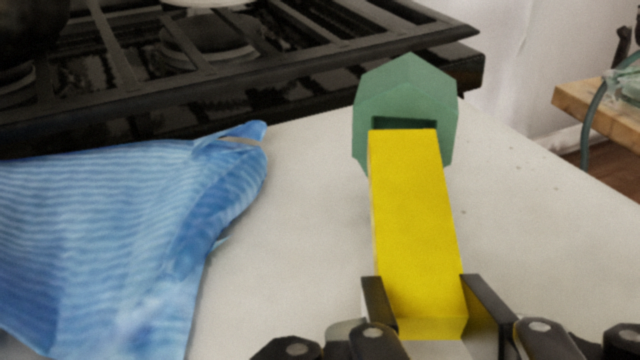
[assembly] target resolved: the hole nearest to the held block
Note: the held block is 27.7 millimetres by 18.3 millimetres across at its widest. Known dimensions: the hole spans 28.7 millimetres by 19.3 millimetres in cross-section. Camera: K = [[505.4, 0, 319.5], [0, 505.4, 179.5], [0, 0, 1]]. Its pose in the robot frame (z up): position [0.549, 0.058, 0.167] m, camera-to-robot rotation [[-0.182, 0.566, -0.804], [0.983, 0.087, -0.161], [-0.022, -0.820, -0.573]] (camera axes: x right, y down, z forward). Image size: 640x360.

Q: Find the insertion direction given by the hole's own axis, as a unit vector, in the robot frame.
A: [-1.00, 0.00, 0.00]
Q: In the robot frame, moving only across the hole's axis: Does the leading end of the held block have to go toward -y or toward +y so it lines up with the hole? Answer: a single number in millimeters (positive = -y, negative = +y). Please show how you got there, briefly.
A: Move to the right ≈ 0.8 mm, along [0.00, 1.00, -0.02]
Move away from the viewer ≈ 3.6 mm, along [0.00, -0.02, -1.00]
y: 0.8 × 1.0 + 3.6 × -0.02 = 0.7 mm
=> -0.7
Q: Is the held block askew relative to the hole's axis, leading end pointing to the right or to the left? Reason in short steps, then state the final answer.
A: Leading end at [400, 143]
50 mm back along its center line: [412, 242]
If it were straight, that would be at [392, 217]
The difference has a component of 23.3 px to the right
At about 2.87 px/mm, that's 23.3 / 2.87 = 8.1 mm
Its tail end leans asin(8.1 / 50) = 9° that way, so its leading end points to the left
=> Left
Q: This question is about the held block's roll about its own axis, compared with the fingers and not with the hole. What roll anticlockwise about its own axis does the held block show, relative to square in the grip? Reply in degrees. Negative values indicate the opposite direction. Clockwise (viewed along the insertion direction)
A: 1
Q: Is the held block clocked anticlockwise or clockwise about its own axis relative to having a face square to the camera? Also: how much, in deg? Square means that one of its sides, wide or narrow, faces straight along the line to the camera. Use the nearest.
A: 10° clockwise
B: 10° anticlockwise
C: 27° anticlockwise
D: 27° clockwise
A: A
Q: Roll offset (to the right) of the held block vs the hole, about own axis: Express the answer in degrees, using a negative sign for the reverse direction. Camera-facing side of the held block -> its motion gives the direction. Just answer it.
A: 0
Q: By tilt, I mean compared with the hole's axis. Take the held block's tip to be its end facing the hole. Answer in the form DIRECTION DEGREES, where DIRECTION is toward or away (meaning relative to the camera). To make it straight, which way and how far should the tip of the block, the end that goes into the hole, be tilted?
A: away 15
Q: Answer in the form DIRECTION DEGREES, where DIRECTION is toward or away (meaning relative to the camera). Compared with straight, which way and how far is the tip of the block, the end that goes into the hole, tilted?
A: toward 15
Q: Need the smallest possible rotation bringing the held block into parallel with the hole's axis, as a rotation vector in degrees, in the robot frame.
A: [0, -15, -9]
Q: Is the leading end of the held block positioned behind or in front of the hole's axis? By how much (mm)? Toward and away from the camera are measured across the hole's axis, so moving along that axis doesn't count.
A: In front, 3.6 mm
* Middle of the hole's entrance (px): [402, 136]
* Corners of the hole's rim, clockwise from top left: [371, 115], [437, 120], [432, 157], [369, 152]
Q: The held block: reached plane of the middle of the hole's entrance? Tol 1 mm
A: No
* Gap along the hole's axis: 12.3 mm
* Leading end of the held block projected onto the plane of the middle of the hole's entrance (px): [401, 129]
